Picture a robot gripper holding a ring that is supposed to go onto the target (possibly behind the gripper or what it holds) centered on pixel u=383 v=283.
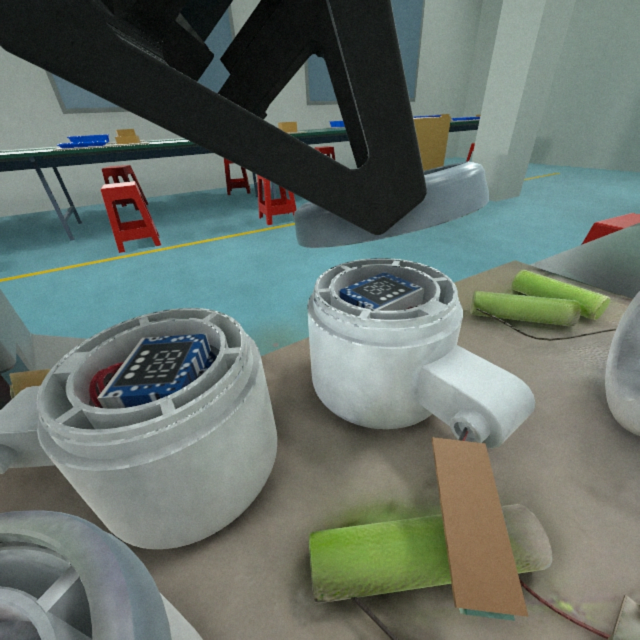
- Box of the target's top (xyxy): [314, 257, 457, 321]
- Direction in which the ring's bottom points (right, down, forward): [0.24, 0.89, 0.38]
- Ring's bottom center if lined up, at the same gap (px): (387, 220)
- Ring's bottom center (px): (385, 221)

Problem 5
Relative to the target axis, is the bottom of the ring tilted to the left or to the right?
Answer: Right

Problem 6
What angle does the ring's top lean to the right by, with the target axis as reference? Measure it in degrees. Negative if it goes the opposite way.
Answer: -13.0

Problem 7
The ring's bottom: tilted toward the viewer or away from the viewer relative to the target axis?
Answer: Toward
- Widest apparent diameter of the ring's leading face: 194 px
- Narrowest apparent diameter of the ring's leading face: 27 px
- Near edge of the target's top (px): (380, 321)
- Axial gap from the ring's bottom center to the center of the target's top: 2.31 cm
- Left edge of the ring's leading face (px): (301, 240)
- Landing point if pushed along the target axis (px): (381, 284)
